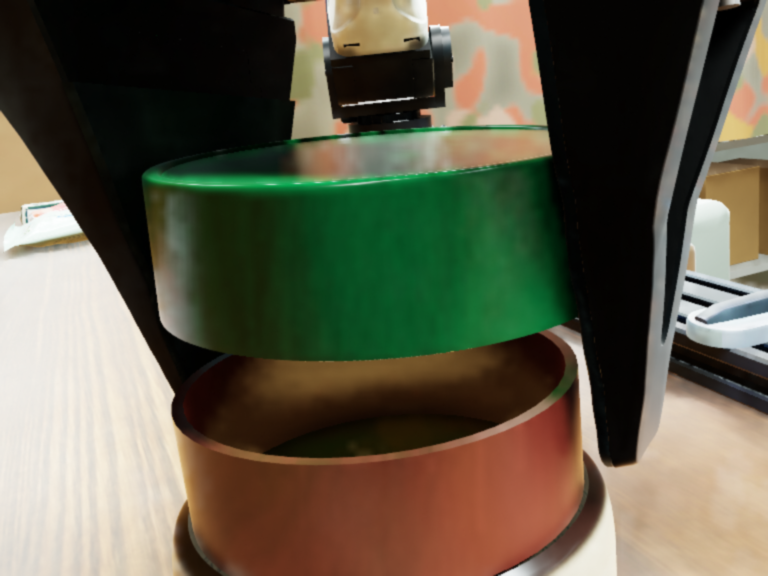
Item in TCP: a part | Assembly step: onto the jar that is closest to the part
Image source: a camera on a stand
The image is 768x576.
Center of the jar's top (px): [373, 369]
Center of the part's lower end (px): [385, 283]
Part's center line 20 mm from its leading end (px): [375, 151]
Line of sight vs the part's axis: 75°
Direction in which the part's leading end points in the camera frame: [0.08, 0.96, 0.26]
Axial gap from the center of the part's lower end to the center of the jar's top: 11 mm
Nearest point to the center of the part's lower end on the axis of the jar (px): [365, 298]
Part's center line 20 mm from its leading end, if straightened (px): [371, 152]
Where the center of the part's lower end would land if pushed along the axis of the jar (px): [393, 352]

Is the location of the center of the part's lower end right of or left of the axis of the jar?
Right

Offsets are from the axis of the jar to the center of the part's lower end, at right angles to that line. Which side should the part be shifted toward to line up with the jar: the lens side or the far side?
the lens side

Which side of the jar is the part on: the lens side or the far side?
the far side
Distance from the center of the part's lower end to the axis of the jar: 7 mm
